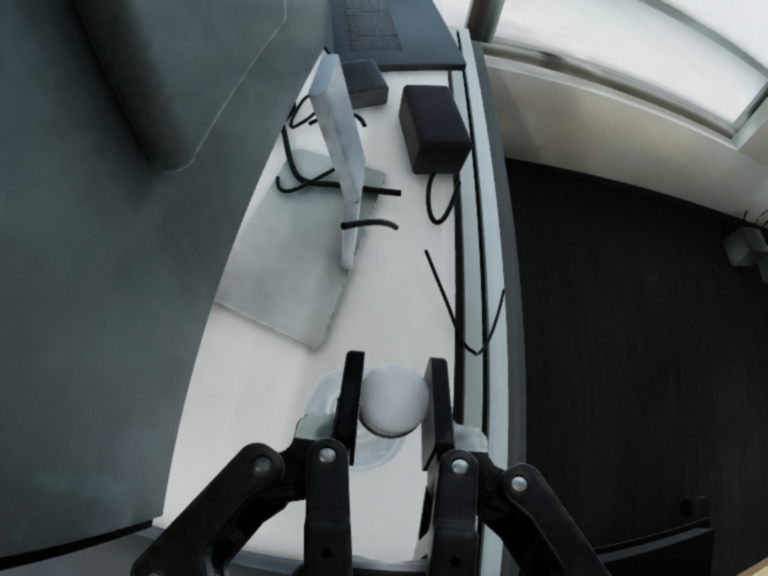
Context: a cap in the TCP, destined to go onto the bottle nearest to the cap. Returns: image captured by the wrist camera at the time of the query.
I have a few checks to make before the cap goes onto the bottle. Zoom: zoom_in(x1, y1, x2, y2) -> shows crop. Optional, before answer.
zoom_in(330, 310, 500, 480)
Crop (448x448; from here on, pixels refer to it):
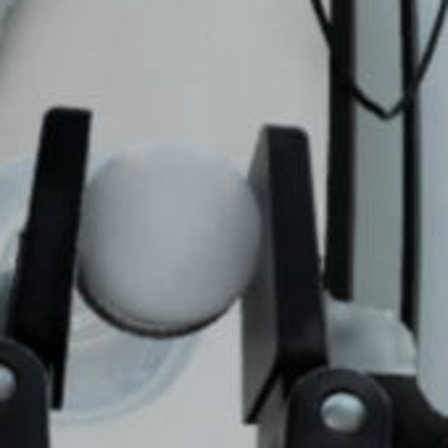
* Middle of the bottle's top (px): (71, 264)
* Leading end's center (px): (159, 247)
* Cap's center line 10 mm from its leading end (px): (165, 238)
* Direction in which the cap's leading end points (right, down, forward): [-0.07, 0.42, 0.90]
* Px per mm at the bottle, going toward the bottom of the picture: 5.7
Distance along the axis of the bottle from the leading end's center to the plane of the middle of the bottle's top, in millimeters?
Can't tell exactly from nearly end-on: probably 20 to 38 mm. A side view would settle it.
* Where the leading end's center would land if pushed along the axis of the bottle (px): (146, 265)
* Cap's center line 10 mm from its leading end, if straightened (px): (165, 239)
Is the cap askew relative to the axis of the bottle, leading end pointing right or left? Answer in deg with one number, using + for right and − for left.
0
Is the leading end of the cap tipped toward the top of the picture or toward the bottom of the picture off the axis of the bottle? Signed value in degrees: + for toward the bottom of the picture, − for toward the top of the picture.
+1
